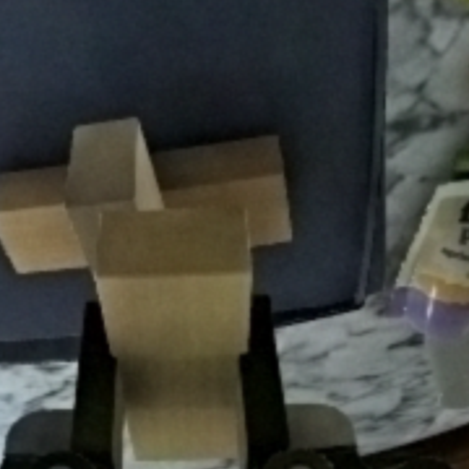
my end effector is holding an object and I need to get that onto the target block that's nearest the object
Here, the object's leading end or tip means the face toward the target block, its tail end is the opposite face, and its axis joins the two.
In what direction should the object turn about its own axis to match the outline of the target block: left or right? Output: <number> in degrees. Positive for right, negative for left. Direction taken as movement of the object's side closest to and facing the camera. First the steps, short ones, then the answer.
Across its leading end, its midline runs from (120, 329) to (241, 324)
Matched to the target block, that would run from (122, 333) to (241, 320)
So it's rolled about 8° right
So: -8
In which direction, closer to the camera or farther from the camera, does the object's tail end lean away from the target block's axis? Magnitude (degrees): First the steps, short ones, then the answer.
If it were straight, the object would be seen about 56° from end-on
It's seen about 57° from end-on
Its tail end leans 57 - 56 = 1° farther from the camera, so its leading end points closer to the camera
So: Farther, 1°
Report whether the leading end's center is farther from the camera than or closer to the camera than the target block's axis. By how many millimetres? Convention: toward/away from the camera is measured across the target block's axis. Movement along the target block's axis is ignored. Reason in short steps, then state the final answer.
Leading end at (181, 327), target block at (140, 312)
Gap along the axis ≈ 12.5 mm
Pushed straight on, it lands at (180, 281)
Its miss has a component of 31.4 px closer to the camera
Scale that way ≈ 2.61 px/mm
Offset = 31.4 / 2.61 = 12.0 mm
So: Closer, 12.0 mm
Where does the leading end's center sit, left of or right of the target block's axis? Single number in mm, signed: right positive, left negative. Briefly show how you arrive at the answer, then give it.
Leading end at (181, 327), target block at (140, 312)
Gap along the axis ≈ 12.5 mm
Pushed straight on, it lands at (180, 281)
Its miss has a component of 39.9 px right
Scale that way ≈ 4.45 px/mm
Offset = 39.9 / 4.45 = 9.0 mm
So: 9.0
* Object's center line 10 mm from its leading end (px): (181, 368)
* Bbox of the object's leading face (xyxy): [99, 204, 245, 409]
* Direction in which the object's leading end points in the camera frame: [0.01, -0.60, 0.80]
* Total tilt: 1°
